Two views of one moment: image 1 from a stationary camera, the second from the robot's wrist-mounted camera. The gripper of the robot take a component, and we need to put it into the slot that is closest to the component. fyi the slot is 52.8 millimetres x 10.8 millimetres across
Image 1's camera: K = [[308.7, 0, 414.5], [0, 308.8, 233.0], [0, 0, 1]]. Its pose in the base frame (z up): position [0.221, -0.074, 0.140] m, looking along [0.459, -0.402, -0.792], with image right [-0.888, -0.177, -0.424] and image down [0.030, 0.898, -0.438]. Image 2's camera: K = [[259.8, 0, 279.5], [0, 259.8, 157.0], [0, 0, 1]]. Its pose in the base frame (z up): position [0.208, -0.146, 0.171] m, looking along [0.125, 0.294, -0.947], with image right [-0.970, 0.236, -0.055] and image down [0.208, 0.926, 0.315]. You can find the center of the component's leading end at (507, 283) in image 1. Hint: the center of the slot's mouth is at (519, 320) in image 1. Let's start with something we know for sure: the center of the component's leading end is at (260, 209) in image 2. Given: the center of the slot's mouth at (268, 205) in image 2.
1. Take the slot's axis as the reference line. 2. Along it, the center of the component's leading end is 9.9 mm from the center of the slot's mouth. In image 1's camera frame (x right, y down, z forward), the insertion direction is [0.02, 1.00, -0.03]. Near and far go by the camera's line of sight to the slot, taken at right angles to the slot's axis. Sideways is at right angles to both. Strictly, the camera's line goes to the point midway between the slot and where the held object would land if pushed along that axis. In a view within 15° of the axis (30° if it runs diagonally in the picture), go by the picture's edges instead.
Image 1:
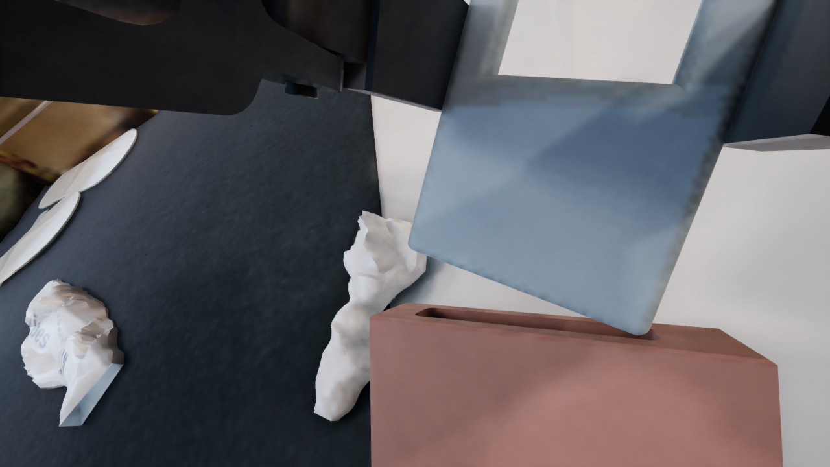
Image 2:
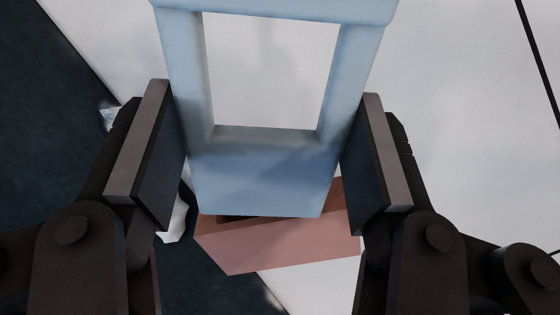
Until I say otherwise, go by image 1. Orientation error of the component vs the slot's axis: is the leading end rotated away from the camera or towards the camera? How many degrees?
away, 5°

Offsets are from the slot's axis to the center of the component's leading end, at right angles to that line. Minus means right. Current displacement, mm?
2 mm

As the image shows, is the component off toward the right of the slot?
No

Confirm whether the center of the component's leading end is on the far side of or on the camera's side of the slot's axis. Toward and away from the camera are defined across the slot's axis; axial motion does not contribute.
camera's side

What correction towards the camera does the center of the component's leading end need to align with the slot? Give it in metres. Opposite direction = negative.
-0.009

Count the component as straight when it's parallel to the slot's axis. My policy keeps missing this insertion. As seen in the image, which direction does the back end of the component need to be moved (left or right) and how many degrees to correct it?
Left, 18 degrees
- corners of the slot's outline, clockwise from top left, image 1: (411, 315), (429, 307), (650, 326), (663, 341)
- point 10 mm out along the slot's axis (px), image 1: (518, 278)
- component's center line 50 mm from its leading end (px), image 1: (584, 40)
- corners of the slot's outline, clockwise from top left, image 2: (217, 206), (321, 186), (325, 204), (214, 224)
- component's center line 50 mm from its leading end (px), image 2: (267, 110)
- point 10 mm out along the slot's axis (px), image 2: (262, 192)
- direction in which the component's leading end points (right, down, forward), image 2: [-0.09, 0.71, 0.70]
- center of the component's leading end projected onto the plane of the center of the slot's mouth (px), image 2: (267, 222)
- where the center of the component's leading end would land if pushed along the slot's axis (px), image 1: (508, 330)

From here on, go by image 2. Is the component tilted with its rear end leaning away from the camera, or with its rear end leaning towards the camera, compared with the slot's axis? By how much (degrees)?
towards, 9°

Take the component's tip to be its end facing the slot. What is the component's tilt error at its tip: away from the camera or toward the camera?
The tip is off by 9° away from the camera.

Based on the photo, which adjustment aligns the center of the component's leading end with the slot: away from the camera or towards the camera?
away

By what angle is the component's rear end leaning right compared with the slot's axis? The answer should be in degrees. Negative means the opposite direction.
17

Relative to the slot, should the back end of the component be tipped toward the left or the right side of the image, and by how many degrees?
Toward the left side, 17 degrees
